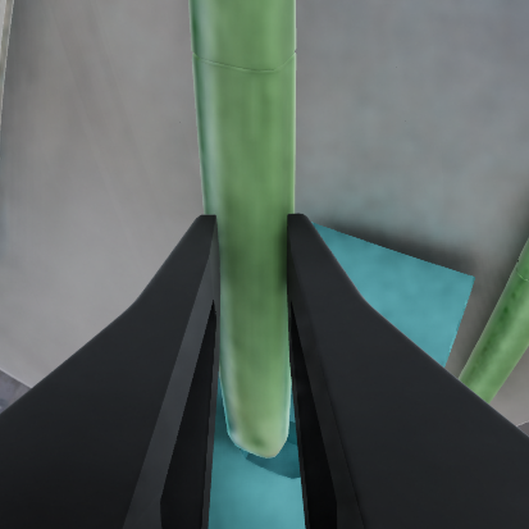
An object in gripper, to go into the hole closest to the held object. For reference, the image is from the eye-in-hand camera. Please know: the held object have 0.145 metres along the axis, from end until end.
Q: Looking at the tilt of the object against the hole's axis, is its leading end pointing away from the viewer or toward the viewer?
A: Toward

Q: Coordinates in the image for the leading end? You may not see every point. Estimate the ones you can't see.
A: [258, 442]

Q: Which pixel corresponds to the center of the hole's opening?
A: [280, 445]

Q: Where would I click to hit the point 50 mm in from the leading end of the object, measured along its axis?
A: [253, 314]

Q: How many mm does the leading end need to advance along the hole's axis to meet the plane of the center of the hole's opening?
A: 3 mm

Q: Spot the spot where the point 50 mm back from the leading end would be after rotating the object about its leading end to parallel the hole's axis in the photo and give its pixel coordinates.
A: [252, 360]

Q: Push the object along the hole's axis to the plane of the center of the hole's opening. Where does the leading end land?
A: [258, 446]
